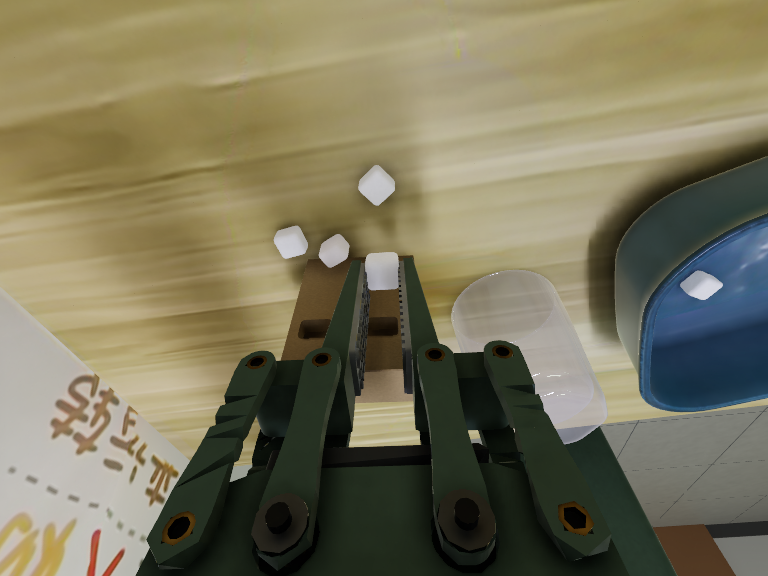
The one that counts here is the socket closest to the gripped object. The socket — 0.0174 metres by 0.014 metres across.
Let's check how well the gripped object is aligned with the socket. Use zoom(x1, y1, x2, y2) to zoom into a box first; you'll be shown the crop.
zoom(310, 250, 450, 390)
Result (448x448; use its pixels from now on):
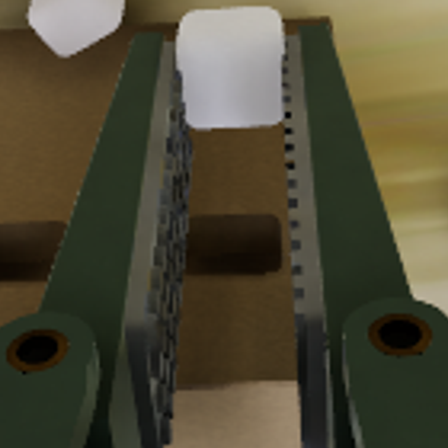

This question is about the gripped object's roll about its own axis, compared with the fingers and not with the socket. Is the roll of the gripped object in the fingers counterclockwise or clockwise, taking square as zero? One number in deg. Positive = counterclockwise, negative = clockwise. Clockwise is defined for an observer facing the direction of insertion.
0.0

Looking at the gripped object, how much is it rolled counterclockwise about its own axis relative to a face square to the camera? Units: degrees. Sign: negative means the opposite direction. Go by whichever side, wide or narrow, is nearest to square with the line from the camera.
-2.6

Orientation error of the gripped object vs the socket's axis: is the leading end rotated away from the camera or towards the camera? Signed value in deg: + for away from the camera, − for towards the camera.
-9.2

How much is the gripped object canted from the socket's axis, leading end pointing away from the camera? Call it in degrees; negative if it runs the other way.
-9.2

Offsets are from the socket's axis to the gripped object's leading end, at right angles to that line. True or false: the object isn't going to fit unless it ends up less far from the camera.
True

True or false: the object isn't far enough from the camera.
False
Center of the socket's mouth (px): [230, 243]
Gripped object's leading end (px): [235, 113]
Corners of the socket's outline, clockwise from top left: [179, 216], [280, 212], [284, 272], [176, 276]
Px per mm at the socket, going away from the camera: 4.3
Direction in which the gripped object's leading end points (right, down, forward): [0.07, 0.86, 0.50]
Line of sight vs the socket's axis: 44.4 degrees
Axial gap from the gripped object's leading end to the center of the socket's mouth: 23 mm
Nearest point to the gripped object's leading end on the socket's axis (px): [224, 141]
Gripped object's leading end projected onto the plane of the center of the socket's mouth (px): [240, 214]
